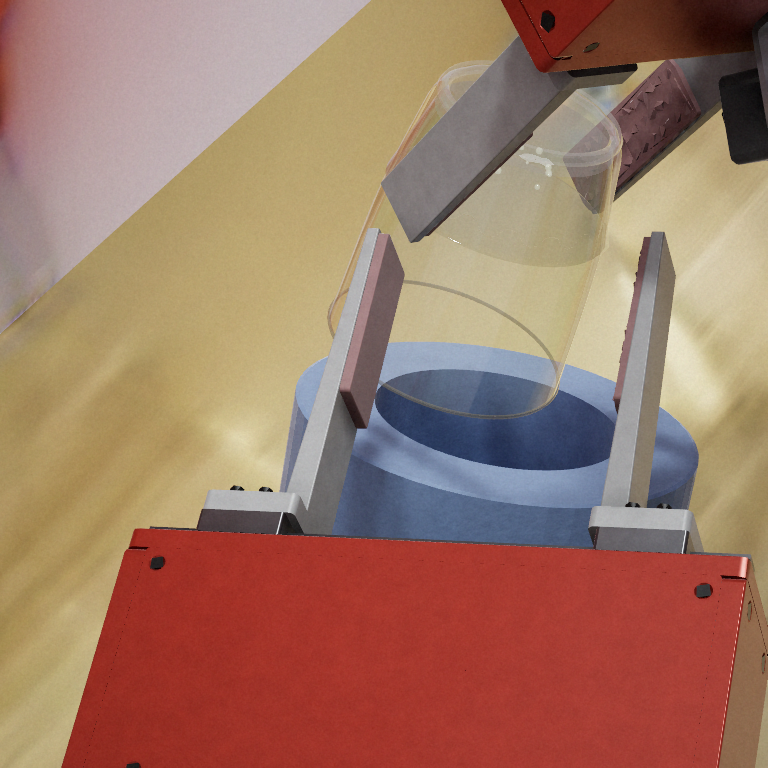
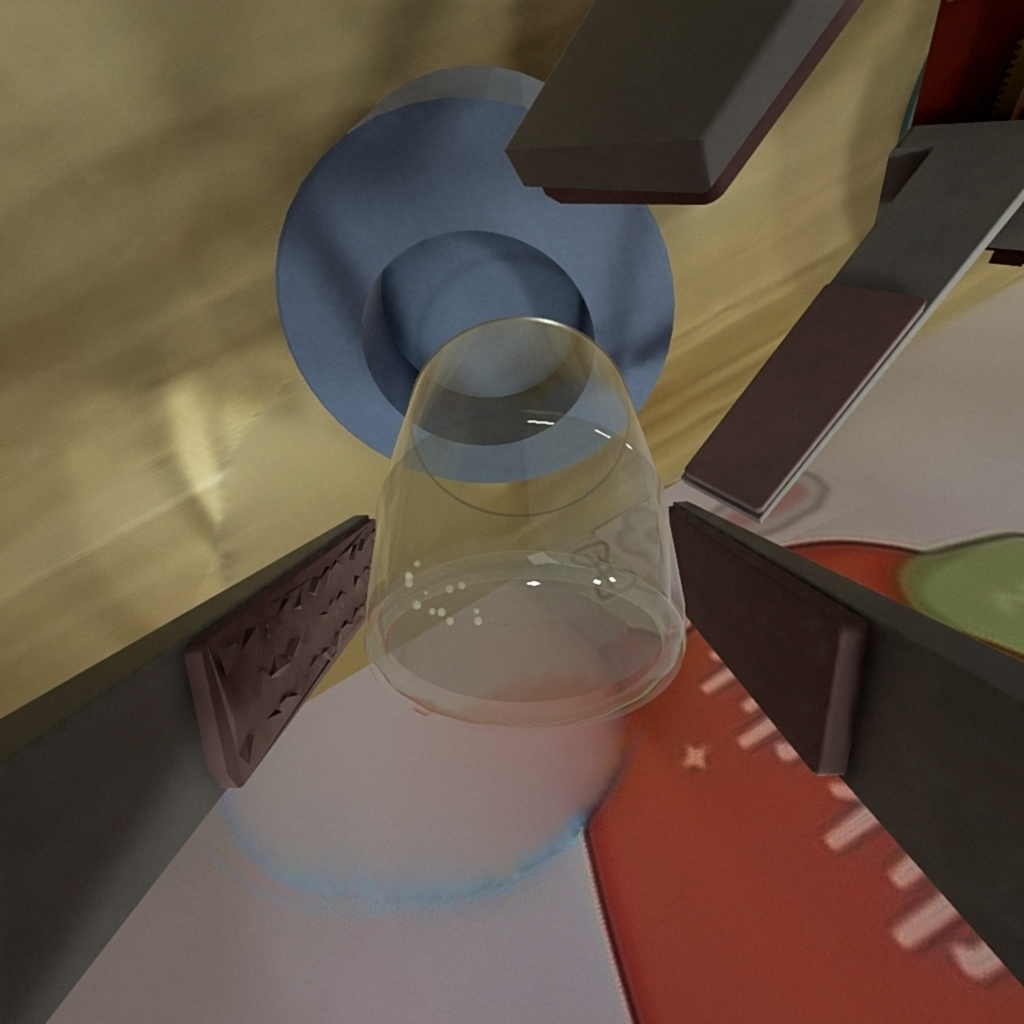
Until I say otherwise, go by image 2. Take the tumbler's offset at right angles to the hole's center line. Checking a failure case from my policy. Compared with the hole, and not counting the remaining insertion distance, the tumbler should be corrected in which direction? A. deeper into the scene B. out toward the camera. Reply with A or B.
B
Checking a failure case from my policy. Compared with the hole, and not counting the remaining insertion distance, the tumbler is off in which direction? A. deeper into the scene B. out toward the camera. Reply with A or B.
A
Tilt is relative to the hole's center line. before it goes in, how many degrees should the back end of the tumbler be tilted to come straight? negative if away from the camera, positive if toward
-12°
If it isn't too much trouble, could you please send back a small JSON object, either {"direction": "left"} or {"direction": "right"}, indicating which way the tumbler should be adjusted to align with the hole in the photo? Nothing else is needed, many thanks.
{"direction": "left"}
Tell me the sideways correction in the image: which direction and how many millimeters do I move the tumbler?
Left, 14.0 mm
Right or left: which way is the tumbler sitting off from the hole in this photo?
right
